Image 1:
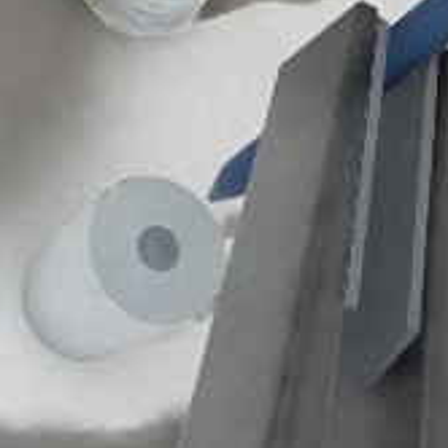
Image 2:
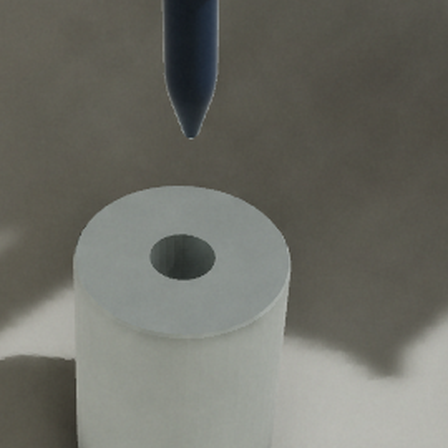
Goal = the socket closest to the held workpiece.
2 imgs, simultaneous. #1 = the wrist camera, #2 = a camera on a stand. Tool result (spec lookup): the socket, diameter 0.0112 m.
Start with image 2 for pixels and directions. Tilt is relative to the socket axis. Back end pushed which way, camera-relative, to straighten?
Away from the camera.
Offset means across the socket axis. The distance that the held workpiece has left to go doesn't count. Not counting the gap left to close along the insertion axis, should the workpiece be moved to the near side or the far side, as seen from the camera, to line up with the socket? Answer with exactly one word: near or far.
far
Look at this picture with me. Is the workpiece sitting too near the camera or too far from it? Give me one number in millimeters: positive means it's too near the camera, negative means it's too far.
+3 mm
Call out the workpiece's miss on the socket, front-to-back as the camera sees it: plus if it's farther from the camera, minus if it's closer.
-3 mm
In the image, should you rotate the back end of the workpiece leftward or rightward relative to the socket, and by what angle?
Rightward, 2°
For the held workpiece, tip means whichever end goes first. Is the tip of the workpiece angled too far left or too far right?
Too far right
